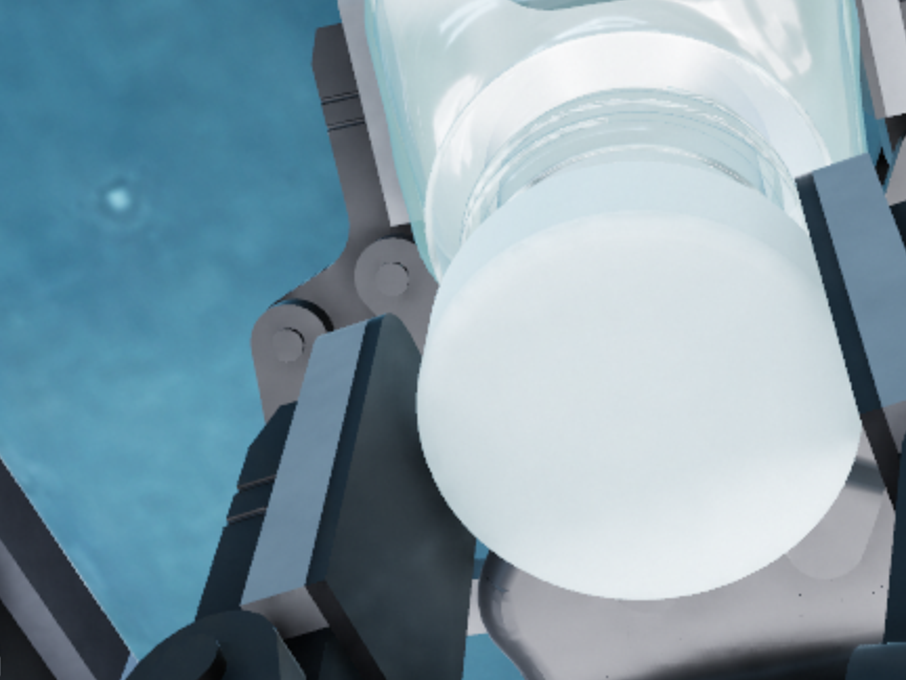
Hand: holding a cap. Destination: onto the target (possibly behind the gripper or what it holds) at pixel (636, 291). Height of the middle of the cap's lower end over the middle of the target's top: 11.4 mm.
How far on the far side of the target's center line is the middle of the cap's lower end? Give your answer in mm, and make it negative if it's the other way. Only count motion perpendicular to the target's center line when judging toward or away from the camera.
0.2

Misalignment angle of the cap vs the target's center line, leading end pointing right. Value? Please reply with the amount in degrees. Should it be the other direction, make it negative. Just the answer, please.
1.4

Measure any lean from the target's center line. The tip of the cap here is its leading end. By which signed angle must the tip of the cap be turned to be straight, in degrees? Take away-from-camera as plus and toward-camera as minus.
-4.0°
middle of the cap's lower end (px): (639, 356)
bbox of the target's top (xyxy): [472, 143, 798, 425]
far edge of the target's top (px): (644, 427)
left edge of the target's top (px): (472, 300)
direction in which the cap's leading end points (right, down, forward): [0.01, -0.41, 0.91]
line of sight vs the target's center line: 30.7°
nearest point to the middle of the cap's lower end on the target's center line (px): (640, 354)
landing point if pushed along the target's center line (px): (635, 293)
